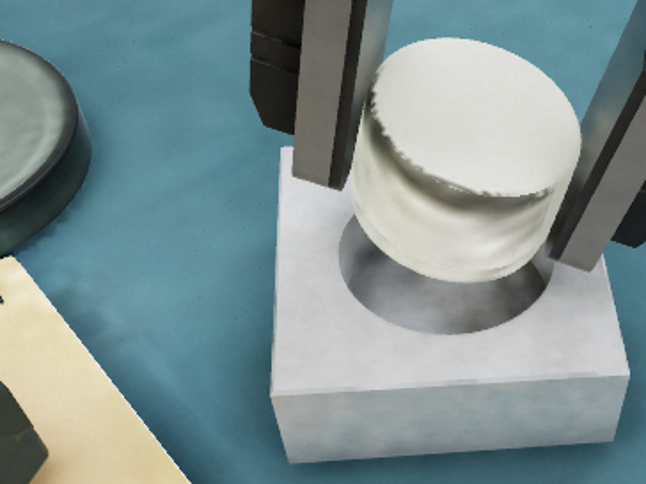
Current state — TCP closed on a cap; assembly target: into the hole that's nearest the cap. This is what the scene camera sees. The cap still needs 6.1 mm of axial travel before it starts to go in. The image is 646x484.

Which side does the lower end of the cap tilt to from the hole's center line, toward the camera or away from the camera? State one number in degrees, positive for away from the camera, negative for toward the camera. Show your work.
Lower end at (450, 203)
10 mm back along its center line: (464, 157)
If it were straight, that would be at (450, 152)
The difference has a component of 4.1 px toward the camera
At about 4.68 px/mm, that's 4.1 / 4.68 = 0.9 mm
Its upper end leans asin(0.9 / 10) = 5° that way, so its lower end points away from the camera
So: +5

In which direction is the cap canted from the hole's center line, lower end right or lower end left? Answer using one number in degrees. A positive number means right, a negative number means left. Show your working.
Lower end at (450, 203)
10 mm back along its center line: (464, 157)
If it were straight, that would be at (450, 152)
The difference has a component of 14.5 px right
At about 7.01 px/mm, that's 14.5 / 7.01 = 2.1 mm
Its upper end leans asin(2.1 / 10) = 12° that way, so its lower end points left
So: -12

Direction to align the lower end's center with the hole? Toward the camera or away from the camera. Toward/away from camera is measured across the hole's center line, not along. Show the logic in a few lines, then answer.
Lower end at (450, 203), hole at (447, 251)
Gap along the axis ≈ 6.1 mm
Pushed straight in, it lands at (450, 232)
Its miss has a component of 18.3 px away from the camera
Scale that way ≈ 4.63 px/mm
Offset = 18.3 / 4.63 = 4.0 mm
So: toward

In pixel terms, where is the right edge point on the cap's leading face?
(544, 218)

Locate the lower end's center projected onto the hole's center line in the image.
(447, 222)
